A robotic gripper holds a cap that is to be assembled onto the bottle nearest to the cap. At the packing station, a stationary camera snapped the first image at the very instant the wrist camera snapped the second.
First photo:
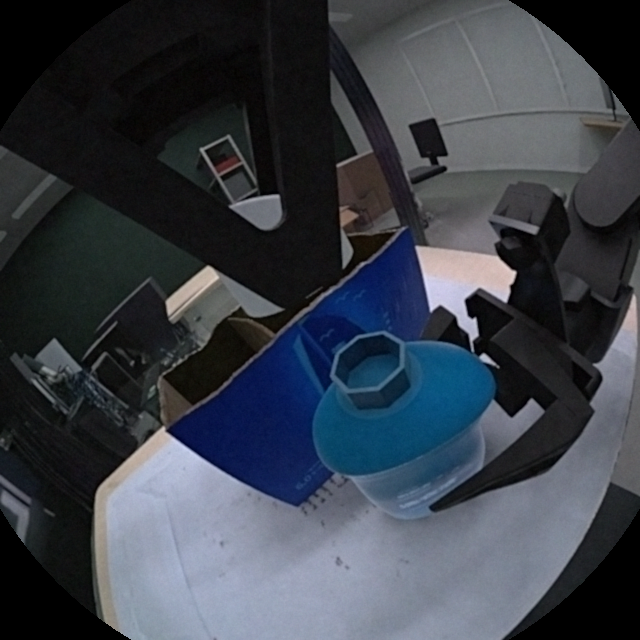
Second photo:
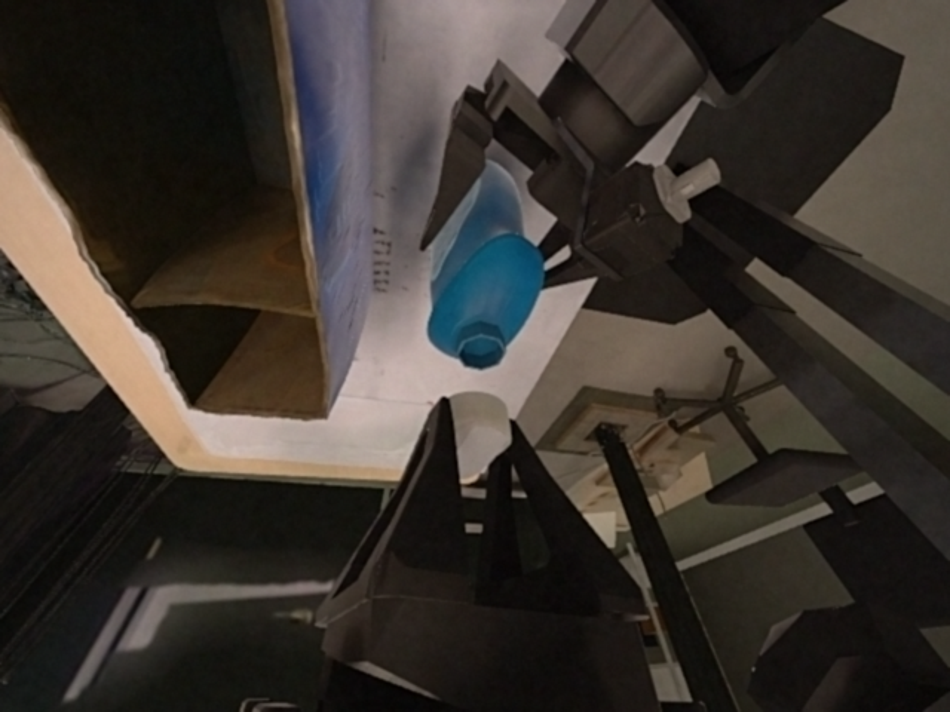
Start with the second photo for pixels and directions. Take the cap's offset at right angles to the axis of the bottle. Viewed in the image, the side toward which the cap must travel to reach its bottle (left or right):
Right
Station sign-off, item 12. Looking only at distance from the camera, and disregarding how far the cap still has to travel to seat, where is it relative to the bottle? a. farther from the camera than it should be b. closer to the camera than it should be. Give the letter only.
a
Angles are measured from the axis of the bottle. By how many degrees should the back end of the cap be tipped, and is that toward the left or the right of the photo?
3°, toward the right.
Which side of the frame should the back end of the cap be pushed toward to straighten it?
Right
